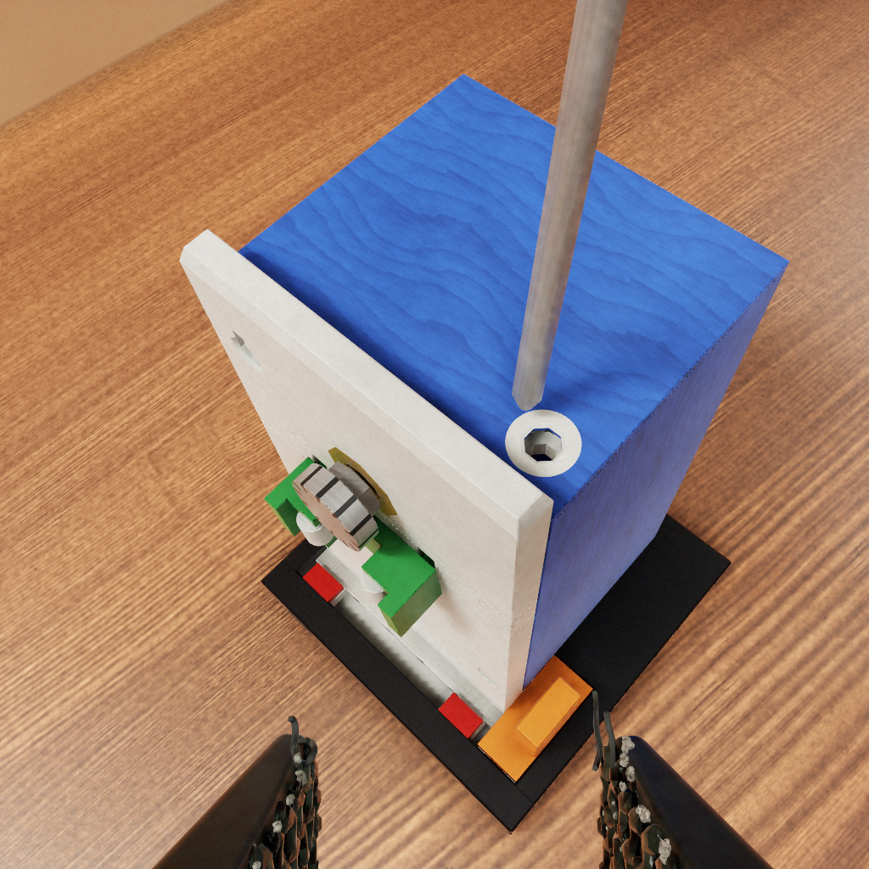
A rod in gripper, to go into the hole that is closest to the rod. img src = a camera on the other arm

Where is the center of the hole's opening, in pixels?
(543, 442)

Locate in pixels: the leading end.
(525, 405)

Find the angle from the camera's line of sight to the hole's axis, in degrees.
28 deg

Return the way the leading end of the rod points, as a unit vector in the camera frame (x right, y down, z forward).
[-0.03, 0.58, 0.82]

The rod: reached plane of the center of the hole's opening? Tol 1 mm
No

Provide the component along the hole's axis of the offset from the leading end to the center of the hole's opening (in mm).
4.9 mm

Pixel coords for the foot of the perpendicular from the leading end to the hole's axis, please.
(544, 432)

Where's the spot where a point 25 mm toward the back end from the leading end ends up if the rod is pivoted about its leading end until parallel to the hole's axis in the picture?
(529, 346)

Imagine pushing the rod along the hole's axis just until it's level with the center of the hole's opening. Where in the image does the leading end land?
(524, 415)

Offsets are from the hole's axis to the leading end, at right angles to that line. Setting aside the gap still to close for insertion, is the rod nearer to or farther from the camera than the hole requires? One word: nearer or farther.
farther

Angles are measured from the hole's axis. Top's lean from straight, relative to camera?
8° away from the camera.

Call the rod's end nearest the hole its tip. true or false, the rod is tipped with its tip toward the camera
true

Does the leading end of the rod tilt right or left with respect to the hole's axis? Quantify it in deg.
Left, 4 deg

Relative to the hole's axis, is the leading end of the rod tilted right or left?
Left
